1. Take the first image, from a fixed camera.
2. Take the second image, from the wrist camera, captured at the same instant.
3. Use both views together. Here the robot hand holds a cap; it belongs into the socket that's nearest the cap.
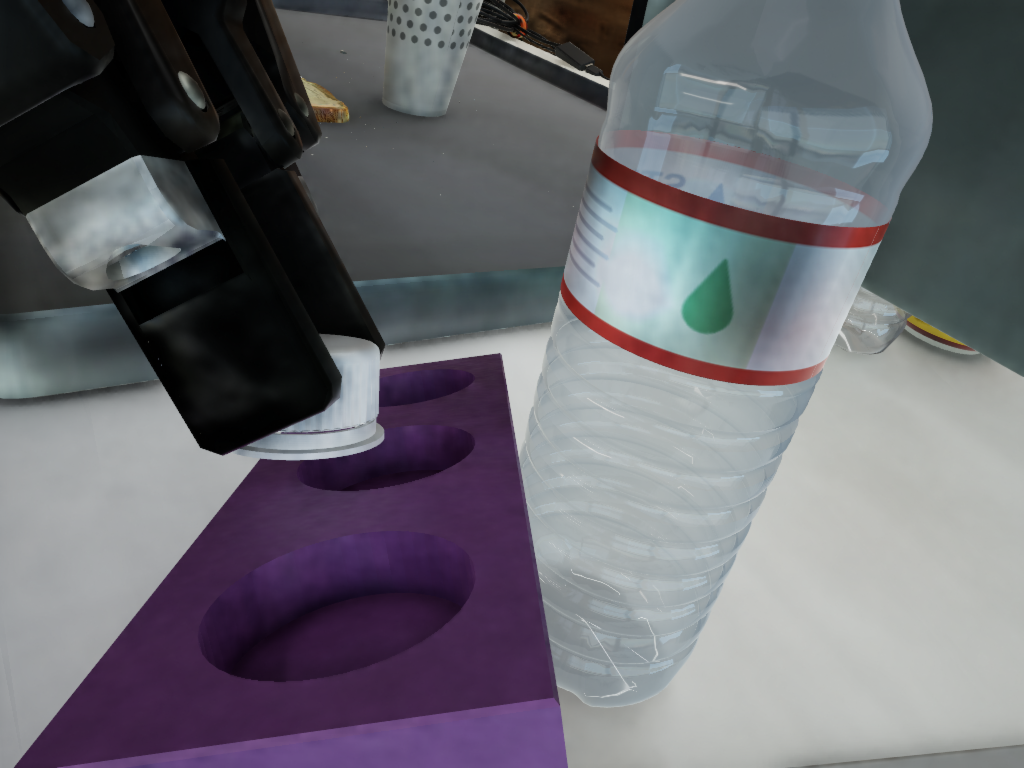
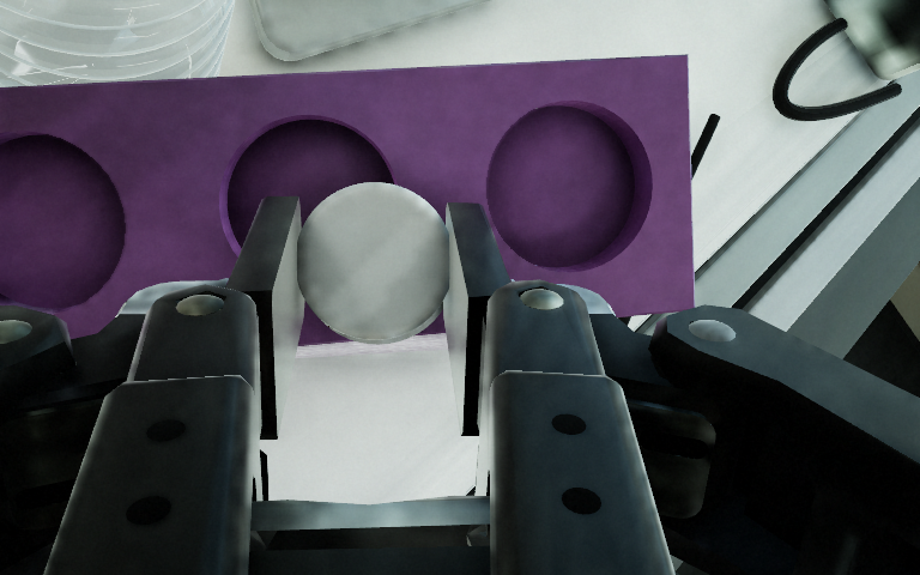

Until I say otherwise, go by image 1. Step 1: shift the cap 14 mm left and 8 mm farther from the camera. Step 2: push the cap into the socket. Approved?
No. That move goes the wrong way. Tilt the cap's tail end 11° left, pivoting on its leading end. Move the cap 14 mm right and 8 mm farther from the camera. Then guide it straight in.
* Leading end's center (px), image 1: x=301, y=439
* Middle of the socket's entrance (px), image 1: x=387, y=454
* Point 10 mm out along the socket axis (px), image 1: x=378, y=403
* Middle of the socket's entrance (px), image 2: x=311, y=205
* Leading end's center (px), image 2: x=378, y=267
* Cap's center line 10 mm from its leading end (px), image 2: x=376, y=263
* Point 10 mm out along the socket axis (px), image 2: x=308, y=206
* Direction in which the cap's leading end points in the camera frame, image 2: [-0.06, 0.05, 1.00]
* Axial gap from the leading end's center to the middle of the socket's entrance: 8 mm
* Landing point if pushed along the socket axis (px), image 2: x=376, y=263
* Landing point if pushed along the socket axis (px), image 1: x=311, y=486
